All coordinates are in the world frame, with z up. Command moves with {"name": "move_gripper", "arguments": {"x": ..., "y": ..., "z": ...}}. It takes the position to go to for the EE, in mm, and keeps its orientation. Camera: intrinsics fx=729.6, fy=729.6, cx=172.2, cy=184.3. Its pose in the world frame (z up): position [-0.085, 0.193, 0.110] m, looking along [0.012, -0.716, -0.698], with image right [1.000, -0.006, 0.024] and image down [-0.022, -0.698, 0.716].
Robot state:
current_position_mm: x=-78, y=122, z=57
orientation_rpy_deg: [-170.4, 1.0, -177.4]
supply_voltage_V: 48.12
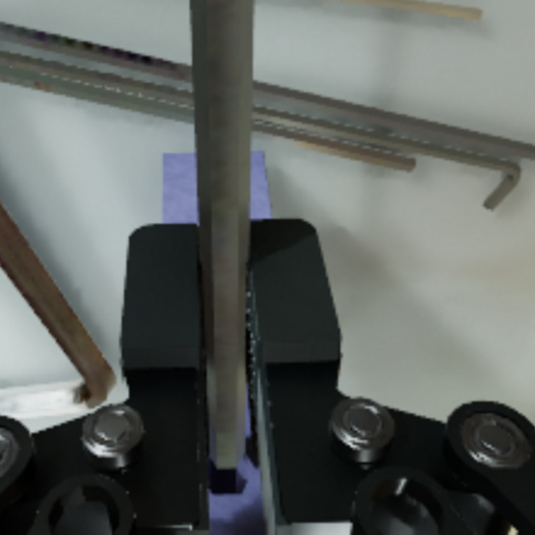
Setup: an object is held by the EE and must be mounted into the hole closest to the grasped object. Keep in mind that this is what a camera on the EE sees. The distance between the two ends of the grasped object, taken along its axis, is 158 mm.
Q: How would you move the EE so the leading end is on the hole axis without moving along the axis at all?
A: {"name": "move_gripper", "arguments": {"x": -78, "y": 122, "z": 57}}

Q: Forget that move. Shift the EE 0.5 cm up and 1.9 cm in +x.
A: {"name": "move_gripper", "arguments": {"x": -59, "y": 122, "z": 62}}
